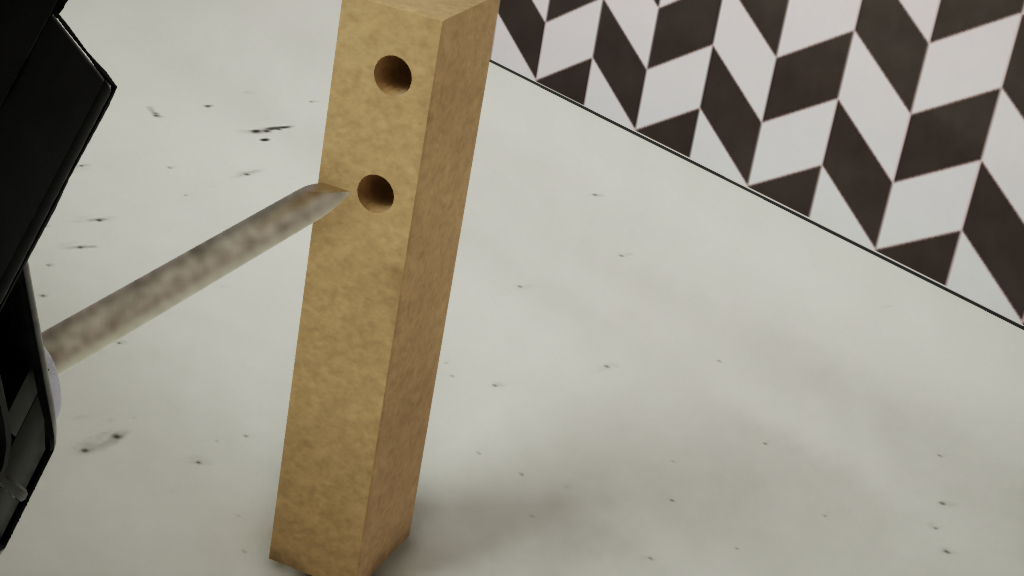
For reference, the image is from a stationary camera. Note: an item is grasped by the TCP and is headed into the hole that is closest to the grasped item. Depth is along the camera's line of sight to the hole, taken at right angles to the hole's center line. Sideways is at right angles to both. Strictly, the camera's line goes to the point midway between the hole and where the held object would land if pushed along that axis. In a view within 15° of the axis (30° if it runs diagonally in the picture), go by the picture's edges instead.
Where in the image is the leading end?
[335, 188]

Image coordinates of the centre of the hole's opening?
[375, 194]

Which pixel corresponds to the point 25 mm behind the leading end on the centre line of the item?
[241, 243]

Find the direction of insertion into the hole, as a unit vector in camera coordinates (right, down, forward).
[0.38, -0.33, 0.87]

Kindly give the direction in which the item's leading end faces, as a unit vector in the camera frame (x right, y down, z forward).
[0.38, -0.32, 0.87]

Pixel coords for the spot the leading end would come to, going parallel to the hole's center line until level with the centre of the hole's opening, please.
[377, 163]

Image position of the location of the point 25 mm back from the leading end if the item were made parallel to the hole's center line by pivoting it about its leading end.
[241, 244]

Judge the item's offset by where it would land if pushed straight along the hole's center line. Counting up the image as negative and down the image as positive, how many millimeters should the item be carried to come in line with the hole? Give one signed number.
+4 mm

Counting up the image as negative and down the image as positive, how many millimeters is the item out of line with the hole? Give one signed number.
-4 mm

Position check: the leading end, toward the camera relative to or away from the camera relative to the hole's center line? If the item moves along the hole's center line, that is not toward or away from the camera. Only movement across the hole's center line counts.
toward

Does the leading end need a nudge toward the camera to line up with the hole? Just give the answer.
no

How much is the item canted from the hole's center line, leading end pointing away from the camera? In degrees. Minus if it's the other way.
0.3
